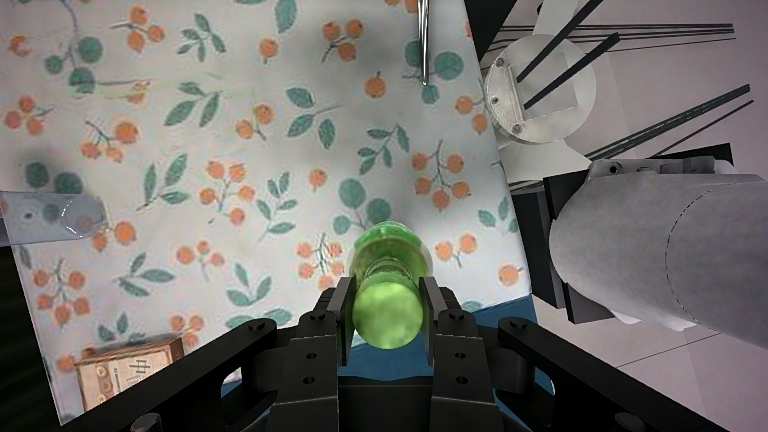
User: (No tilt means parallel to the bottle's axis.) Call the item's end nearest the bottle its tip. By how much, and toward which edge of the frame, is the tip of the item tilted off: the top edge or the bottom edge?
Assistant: 7° toward the top edge
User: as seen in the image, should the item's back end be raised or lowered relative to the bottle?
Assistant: it should be raised.
